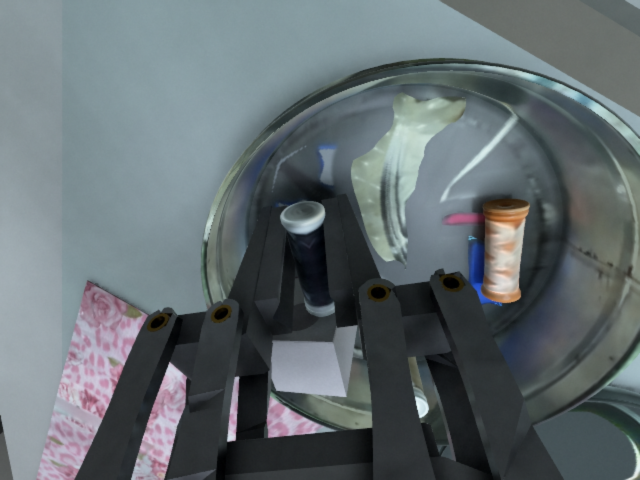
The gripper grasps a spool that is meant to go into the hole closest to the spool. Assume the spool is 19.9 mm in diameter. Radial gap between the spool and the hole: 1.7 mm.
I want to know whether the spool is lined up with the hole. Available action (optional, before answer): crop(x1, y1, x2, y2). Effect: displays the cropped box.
crop(250, 160, 440, 350)
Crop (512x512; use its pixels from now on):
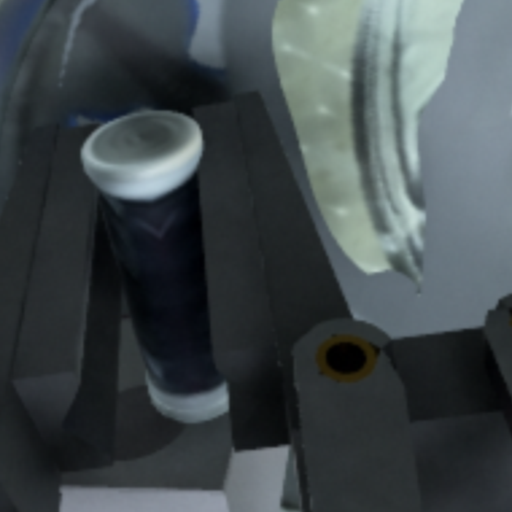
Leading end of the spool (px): (197, 384)
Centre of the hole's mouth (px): (135, 420)
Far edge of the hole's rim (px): (129, 388)
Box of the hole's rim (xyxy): [80, 384, 189, 461]
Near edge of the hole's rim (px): (142, 457)
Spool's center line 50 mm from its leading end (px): (149, 181)
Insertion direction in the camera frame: [0.20, 0.90, 0.38]
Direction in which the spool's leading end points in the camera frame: [0.17, 0.81, 0.57]
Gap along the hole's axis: 4.6 mm
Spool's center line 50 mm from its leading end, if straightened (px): (142, 157)
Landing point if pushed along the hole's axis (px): (202, 402)
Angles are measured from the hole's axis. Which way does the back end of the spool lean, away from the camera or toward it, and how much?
Toward the camera, 12 degrees.
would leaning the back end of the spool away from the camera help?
yes
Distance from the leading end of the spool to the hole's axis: 14.3 mm
